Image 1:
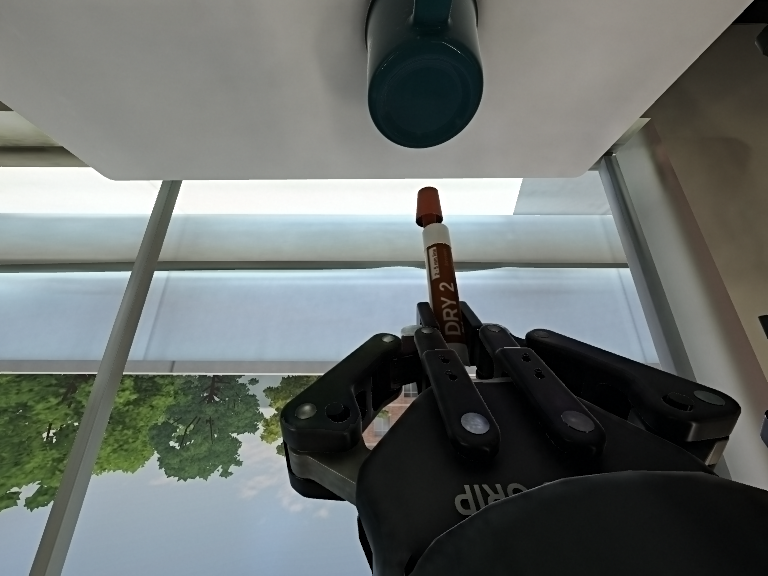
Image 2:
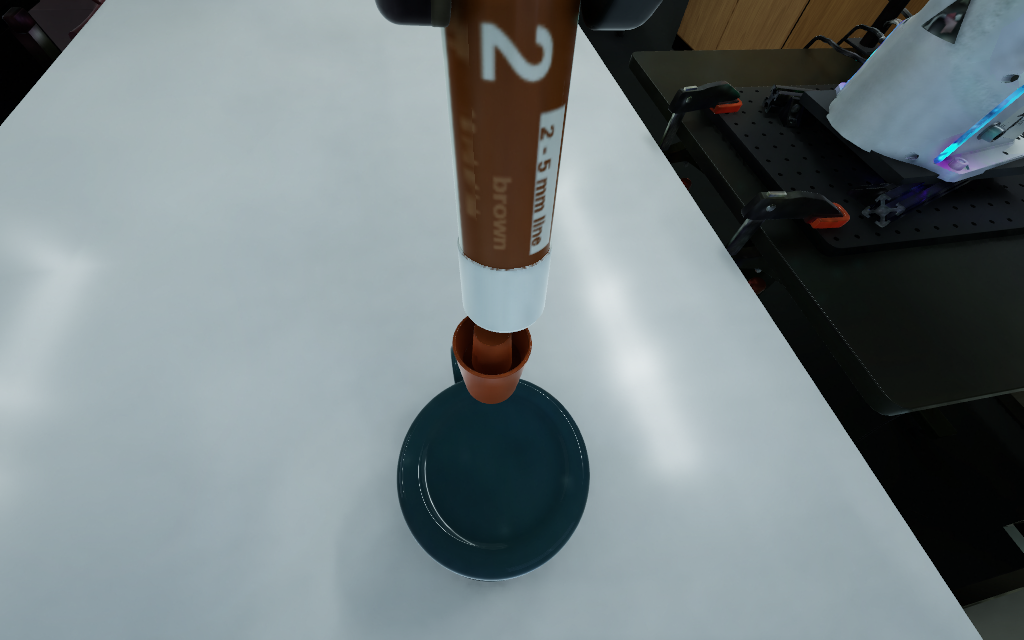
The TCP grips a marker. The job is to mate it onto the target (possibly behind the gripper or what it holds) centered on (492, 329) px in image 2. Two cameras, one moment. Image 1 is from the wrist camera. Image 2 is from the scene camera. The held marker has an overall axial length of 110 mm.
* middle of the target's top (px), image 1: (429, 227)
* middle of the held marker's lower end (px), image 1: (435, 231)
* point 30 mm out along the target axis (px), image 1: (432, 268)
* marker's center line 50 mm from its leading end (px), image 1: (444, 297)
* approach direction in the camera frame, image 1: [0.00, -0.95, 0.32]
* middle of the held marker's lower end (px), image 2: (503, 304)
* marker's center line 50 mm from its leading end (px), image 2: (511, 10)
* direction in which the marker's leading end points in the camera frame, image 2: [-0.03, 0.68, 0.73]
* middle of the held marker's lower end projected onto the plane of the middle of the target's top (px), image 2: (503, 315)
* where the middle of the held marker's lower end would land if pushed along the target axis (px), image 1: (434, 225)
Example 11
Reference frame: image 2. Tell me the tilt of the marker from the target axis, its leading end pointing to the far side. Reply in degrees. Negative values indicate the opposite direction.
-11
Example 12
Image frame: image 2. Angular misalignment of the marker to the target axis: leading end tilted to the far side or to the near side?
near side
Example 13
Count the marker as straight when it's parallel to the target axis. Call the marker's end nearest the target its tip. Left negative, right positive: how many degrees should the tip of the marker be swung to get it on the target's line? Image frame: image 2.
-2°
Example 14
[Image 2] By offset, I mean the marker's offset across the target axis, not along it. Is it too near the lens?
No
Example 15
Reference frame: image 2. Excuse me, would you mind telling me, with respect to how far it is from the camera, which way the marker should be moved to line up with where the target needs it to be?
Nearer the camera
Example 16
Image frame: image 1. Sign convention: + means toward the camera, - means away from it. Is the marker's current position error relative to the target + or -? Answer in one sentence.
The error is +.
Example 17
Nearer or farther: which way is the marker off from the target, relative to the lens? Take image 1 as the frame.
Nearer
